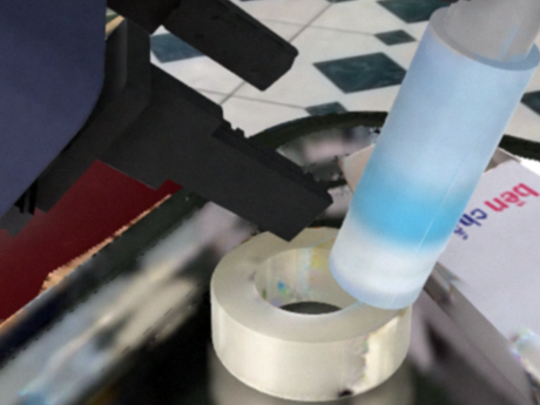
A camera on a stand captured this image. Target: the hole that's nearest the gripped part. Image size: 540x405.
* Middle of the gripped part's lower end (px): (374, 273)
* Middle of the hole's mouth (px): (310, 279)
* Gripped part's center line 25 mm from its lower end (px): (413, 188)
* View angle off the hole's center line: 55 deg
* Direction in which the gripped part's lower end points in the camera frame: [-0.23, 0.79, 0.57]
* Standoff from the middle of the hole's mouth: 9.5 mm
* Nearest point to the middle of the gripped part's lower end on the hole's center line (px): (311, 245)
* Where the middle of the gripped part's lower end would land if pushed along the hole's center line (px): (372, 308)

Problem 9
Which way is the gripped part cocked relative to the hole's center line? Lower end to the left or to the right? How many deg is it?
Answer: 17 deg left

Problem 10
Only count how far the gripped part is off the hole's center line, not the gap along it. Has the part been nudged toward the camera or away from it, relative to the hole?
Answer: Toward it

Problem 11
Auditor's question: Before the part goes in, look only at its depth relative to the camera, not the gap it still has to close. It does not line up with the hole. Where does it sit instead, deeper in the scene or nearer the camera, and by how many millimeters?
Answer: Nearer the camera, 10.0 mm

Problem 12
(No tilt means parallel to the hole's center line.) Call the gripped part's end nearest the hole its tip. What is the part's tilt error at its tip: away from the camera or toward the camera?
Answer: The tip is off by 7° away from the camera.

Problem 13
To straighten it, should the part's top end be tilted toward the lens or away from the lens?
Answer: Away from the lens, 7 degrees.

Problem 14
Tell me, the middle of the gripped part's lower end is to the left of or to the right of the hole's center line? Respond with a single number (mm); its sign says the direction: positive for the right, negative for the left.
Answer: +14.3

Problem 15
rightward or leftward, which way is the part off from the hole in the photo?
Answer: rightward
